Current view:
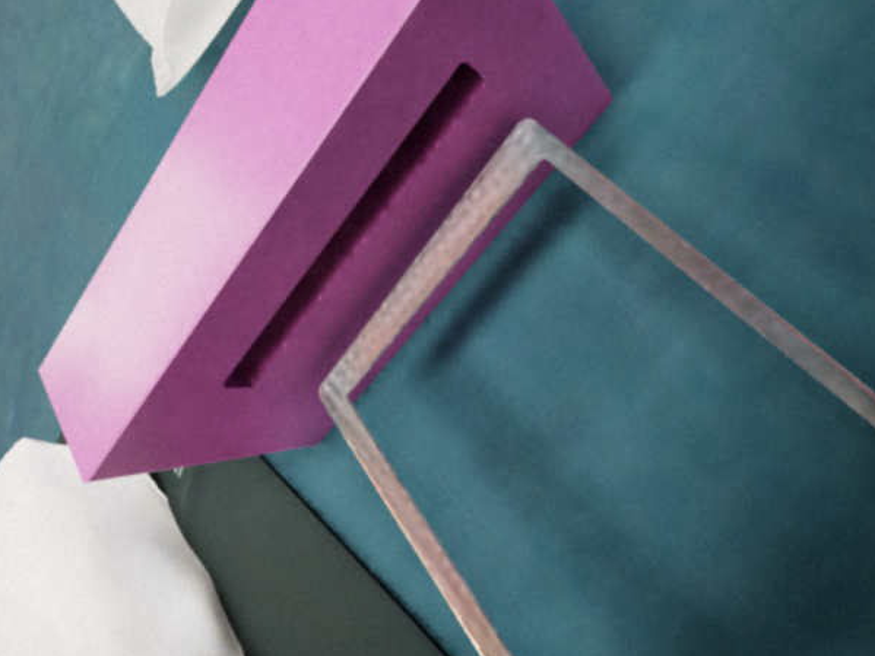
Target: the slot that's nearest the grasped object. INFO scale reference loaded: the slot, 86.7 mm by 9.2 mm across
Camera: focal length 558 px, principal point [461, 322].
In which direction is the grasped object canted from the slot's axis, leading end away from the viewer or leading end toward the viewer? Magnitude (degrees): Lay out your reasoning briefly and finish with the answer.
Leading end at [414, 266]
50 mm back along its center line: [559, 430]
If it were straight, that would be at [559, 436]
The difference has a component of 3.4 px toward the viewer
At about 0.86 px/mm, that's 3.4 / 0.86 = 4.0 mm
Its tail end leans asin(4.0 / 50) = 5° that way, so its leading end points away from the viewer
Answer: away, 5°
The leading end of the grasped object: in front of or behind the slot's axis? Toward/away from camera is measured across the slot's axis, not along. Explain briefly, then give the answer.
Leading end at [414, 266], slot at [343, 246]
Gap along the axis ≈ 5.6 mm
Pushed straight in, it lands at [401, 251]
Its miss has a component of 39.8 px away from the viewer
Scale that way ≈ 2.64 px/mm
Offset = 39.8 / 2.64 = 15.1 mm
Answer: behind
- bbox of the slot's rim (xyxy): [219, 58, 487, 388]
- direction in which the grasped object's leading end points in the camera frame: [-0.58, -0.66, 0.47]
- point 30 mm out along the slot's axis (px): [425, 350]
